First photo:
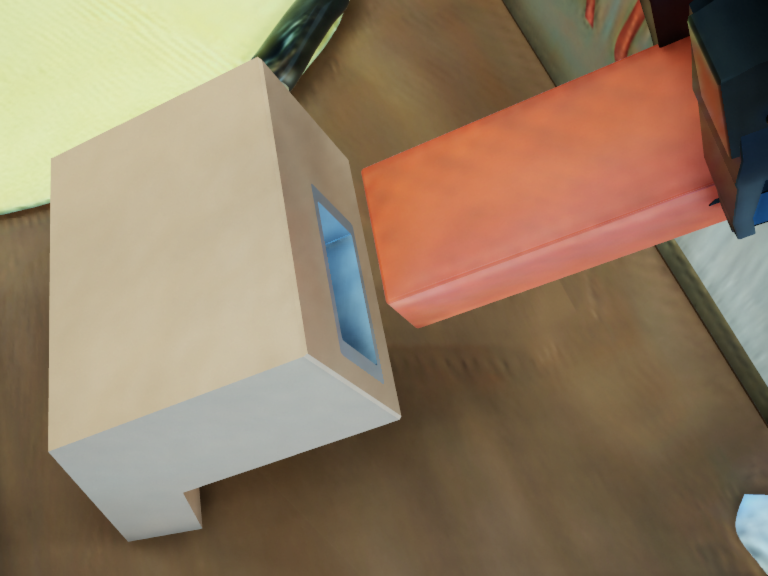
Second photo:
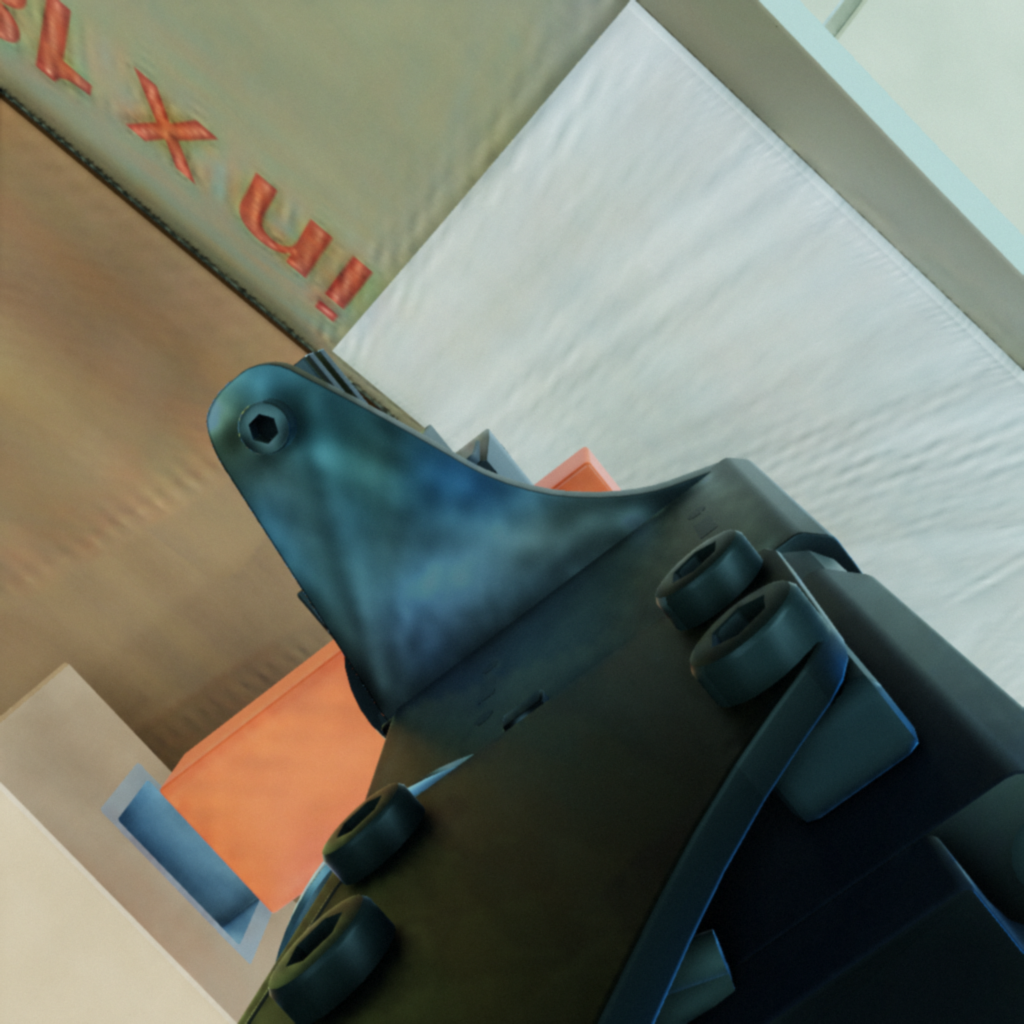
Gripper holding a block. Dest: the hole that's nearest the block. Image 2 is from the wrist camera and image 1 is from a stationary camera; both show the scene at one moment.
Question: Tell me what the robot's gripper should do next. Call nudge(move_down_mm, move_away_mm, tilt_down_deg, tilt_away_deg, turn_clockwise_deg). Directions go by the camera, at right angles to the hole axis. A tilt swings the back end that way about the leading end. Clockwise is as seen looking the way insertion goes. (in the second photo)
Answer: nudge(-0.1, 4.4, -1, 1, 1)

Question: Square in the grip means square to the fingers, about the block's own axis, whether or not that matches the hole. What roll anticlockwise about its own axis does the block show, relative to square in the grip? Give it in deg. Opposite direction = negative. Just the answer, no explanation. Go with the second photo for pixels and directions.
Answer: +1
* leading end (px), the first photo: (387, 249)
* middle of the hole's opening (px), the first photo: (347, 282)
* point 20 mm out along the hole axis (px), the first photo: (444, 244)
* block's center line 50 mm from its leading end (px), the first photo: (661, 143)
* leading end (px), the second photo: (226, 833)
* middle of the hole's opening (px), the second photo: (192, 860)
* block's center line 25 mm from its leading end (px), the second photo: (339, 749)
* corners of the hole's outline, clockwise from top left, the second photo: (147, 779), (260, 897), (239, 945), (117, 819)
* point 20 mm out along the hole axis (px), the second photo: (277, 793)
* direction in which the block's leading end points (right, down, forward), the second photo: [-0.78, 0.60, 0.17]
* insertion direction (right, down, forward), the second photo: [-0.77, 0.62, 0.16]
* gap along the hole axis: 10.6 mm
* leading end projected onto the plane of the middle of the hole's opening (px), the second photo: (181, 869)
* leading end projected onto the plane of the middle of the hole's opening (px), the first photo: (336, 269)
